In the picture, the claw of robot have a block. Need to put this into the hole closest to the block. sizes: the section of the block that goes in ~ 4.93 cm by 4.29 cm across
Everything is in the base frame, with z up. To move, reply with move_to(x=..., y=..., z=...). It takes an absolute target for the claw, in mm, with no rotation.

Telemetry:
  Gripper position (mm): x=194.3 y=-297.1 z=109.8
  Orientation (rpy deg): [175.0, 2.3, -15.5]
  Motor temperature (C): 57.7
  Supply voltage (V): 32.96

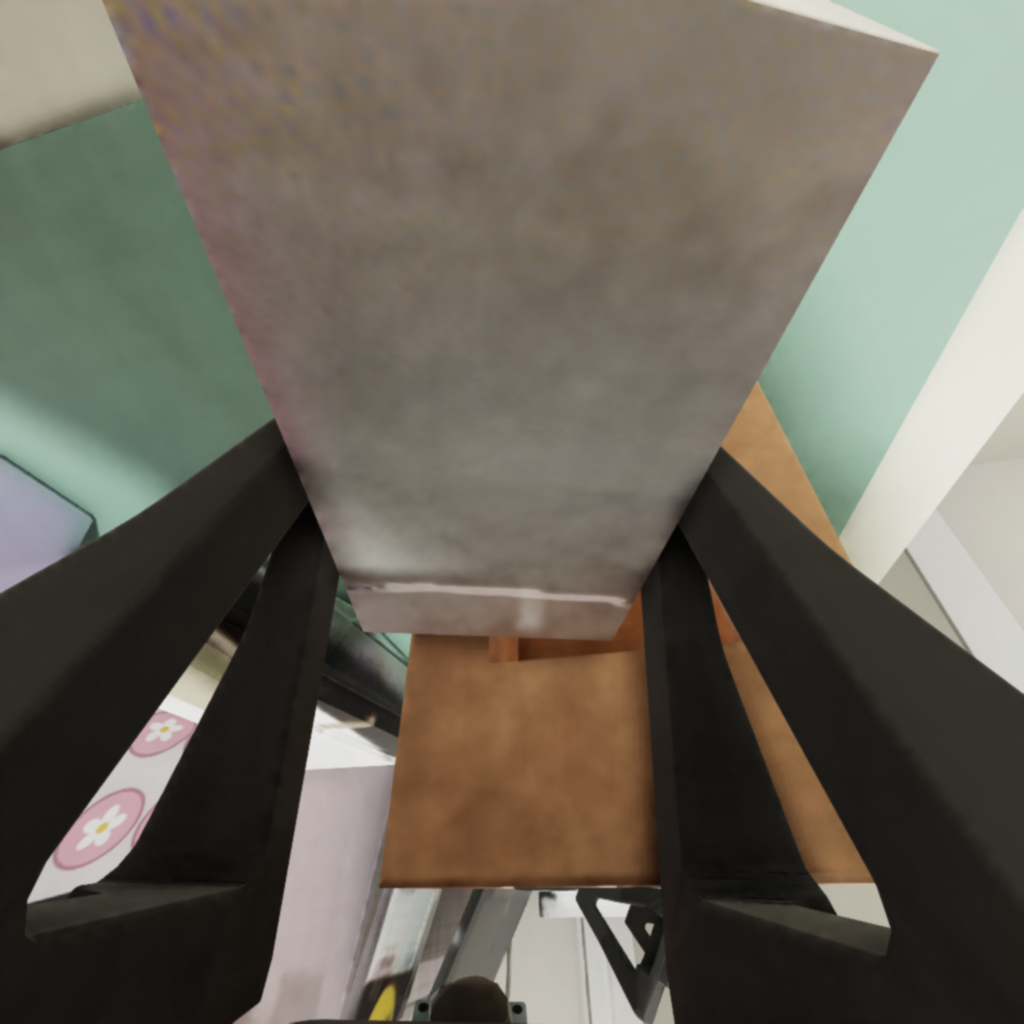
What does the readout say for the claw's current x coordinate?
194.3 mm
